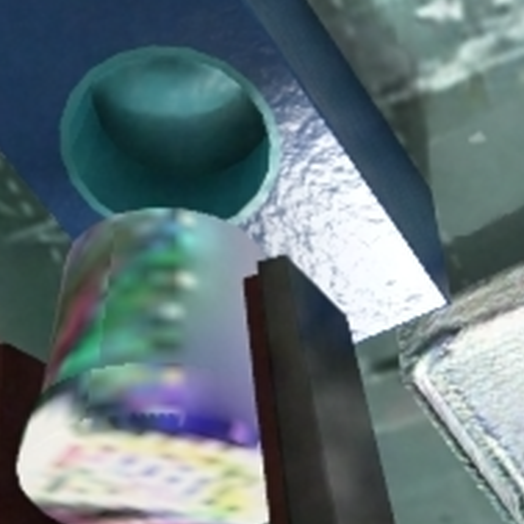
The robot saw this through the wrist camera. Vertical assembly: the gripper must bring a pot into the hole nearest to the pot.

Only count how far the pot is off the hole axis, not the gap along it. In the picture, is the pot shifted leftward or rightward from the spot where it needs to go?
It's shifted rightward.
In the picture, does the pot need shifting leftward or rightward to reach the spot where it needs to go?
It needs shifting leftward.
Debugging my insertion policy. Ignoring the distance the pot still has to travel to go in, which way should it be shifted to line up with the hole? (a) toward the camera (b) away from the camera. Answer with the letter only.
a
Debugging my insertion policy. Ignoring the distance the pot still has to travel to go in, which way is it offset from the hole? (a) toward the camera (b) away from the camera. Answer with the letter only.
b
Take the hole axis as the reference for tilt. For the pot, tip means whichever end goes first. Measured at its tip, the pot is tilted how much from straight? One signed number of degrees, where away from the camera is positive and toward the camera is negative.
-16°
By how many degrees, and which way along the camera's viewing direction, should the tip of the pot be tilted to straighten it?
16° away from the camera
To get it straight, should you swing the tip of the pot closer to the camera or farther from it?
farther
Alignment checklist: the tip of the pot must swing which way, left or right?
right
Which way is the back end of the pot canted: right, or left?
It's canted right.
